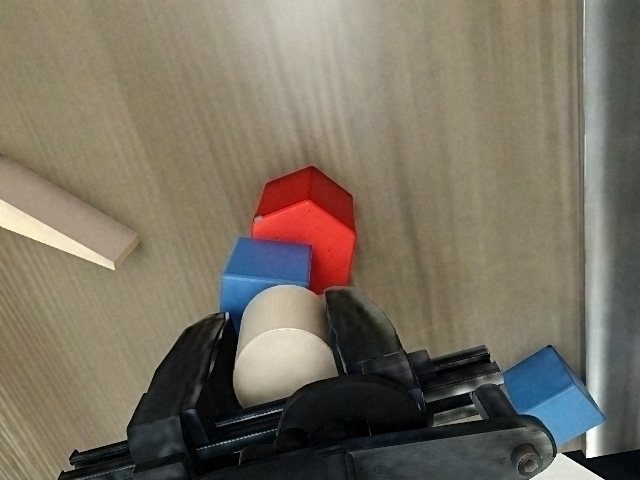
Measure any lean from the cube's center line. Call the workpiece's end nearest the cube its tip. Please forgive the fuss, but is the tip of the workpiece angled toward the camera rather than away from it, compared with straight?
No
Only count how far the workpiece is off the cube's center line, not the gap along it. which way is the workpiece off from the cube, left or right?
right
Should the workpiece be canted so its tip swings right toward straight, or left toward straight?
Right
